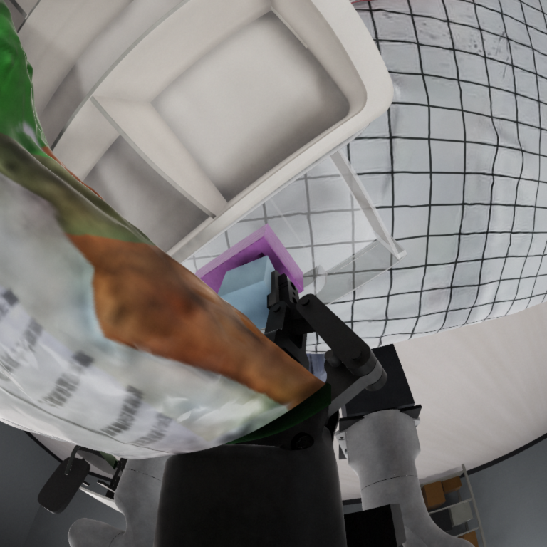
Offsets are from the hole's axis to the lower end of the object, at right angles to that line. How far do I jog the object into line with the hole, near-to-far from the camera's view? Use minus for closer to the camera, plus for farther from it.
+4.1 mm
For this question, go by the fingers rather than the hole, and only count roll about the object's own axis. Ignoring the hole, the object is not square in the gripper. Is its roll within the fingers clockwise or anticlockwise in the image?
Clockwise
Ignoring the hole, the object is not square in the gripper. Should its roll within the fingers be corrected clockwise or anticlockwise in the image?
Anticlockwise
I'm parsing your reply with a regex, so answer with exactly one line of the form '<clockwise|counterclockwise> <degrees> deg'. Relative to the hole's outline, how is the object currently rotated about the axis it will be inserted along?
clockwise 10 deg
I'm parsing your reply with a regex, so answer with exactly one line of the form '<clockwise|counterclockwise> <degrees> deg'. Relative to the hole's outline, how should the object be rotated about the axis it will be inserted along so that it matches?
counterclockwise 10 deg
